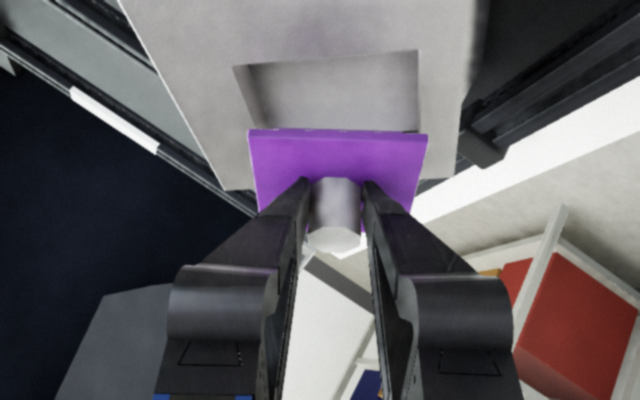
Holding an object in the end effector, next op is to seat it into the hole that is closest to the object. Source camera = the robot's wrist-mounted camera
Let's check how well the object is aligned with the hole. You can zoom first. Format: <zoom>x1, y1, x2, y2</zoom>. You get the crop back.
<zoom>120, 0, 480, 360</zoom>
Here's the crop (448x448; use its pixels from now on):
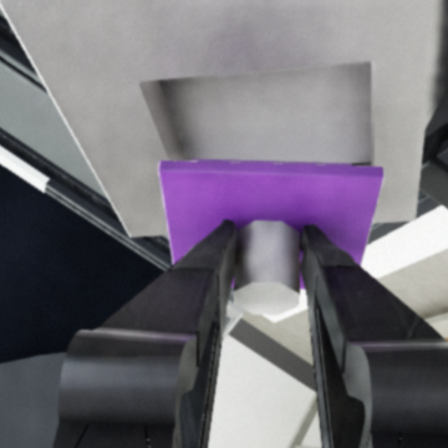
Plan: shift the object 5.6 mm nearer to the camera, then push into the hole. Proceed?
Not yet. Swing the object's rear end 3.0° further from the camera, pivoting on its leading end. Roll it 8.8° anticlockwise, as seen from its rear end. Then make that move, and slide it straight in.
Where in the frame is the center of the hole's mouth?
(268, 147)
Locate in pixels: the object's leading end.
(268, 208)
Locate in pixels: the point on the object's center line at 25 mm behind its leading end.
(266, 289)
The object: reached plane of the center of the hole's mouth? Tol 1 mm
No
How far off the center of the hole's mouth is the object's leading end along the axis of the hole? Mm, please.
16.2 mm
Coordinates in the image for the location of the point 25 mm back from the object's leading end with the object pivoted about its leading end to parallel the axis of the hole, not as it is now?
(267, 291)
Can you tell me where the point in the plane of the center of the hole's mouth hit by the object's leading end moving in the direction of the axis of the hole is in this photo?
(269, 159)
